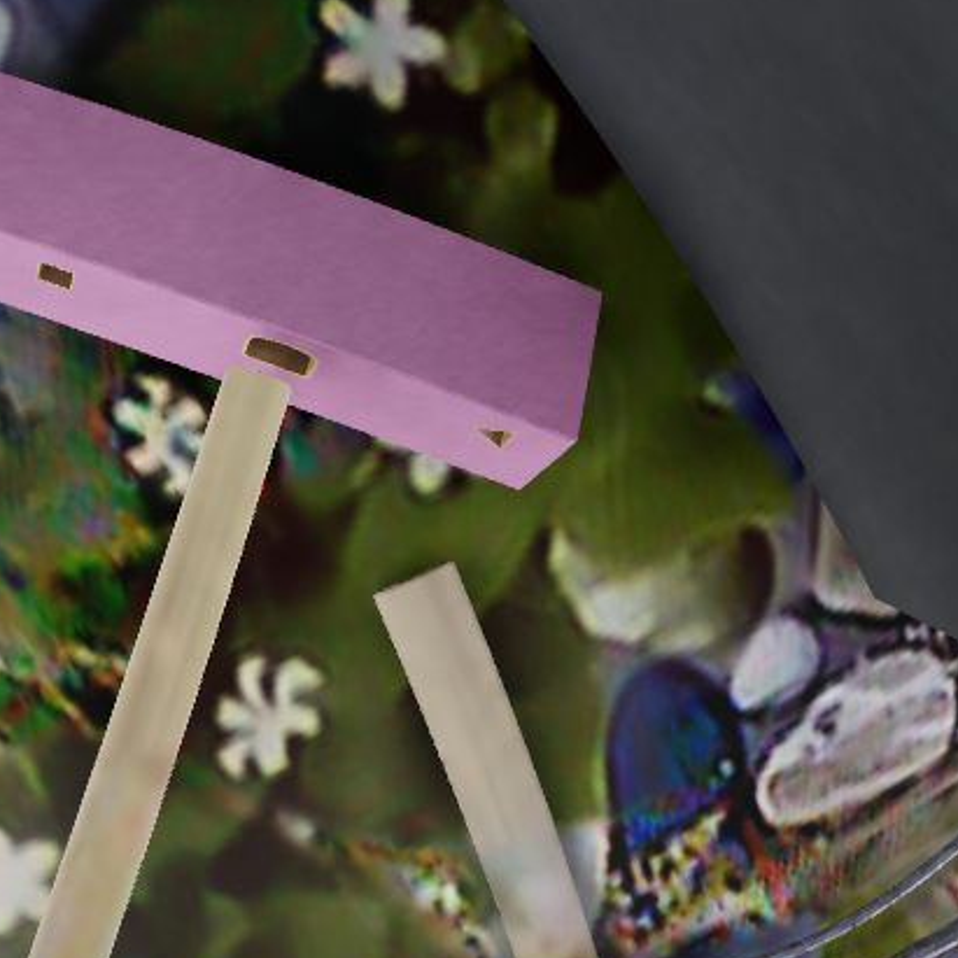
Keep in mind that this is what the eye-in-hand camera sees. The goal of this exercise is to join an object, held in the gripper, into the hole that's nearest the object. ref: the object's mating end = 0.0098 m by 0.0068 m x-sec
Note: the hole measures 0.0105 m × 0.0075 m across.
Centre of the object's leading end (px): (259, 378)
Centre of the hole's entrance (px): (280, 355)
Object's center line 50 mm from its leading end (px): (157, 700)
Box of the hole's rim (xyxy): [244, 337, 315, 375]
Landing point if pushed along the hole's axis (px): (273, 333)
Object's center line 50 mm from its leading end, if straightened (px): (155, 700)
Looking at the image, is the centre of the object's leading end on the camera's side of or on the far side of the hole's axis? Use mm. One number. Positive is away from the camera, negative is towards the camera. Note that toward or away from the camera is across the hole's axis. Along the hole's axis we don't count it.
-6.1
